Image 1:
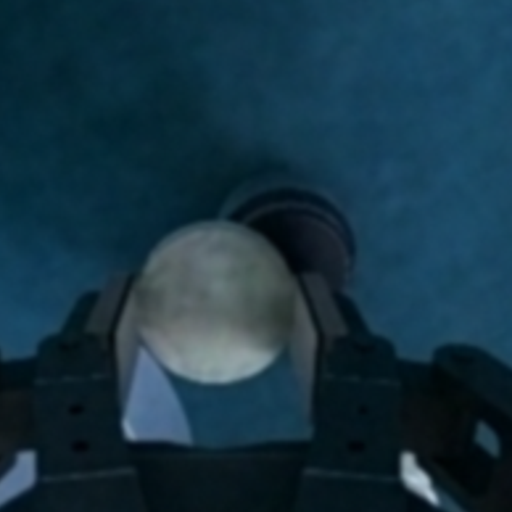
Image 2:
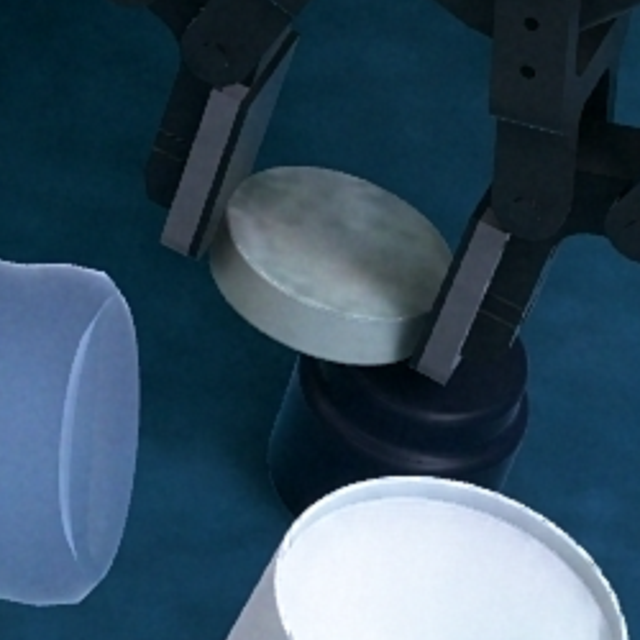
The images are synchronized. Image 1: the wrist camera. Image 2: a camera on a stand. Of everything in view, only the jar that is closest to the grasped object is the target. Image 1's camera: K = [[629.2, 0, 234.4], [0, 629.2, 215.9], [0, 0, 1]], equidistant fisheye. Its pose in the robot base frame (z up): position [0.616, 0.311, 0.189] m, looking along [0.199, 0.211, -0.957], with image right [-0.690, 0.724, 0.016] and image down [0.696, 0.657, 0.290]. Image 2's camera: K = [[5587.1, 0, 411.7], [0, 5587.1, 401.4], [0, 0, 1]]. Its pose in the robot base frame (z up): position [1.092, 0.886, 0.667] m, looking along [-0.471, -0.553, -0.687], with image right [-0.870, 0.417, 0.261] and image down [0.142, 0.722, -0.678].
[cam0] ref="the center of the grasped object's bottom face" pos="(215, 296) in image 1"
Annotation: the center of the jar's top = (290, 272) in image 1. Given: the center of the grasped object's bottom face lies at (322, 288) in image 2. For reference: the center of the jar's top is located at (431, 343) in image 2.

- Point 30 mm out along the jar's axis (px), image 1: (303, 323)
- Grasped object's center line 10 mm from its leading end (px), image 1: (215, 308)
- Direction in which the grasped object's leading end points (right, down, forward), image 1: [-0.03, -0.15, 0.99]
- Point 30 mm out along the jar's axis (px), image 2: (480, 216)
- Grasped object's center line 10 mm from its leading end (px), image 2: (341, 241)
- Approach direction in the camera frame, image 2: [-0.26, 0.68, 0.69]
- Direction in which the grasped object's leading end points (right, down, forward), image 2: [-0.32, 0.75, 0.58]
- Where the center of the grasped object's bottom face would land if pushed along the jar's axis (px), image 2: (315, 309)
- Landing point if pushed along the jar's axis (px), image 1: (215, 289)
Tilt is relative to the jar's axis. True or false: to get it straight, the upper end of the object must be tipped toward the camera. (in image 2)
True
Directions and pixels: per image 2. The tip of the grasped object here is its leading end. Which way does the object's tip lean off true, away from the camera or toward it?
Toward
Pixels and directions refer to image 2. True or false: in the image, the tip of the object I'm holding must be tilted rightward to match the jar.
True
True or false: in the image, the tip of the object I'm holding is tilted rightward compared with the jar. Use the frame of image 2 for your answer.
False
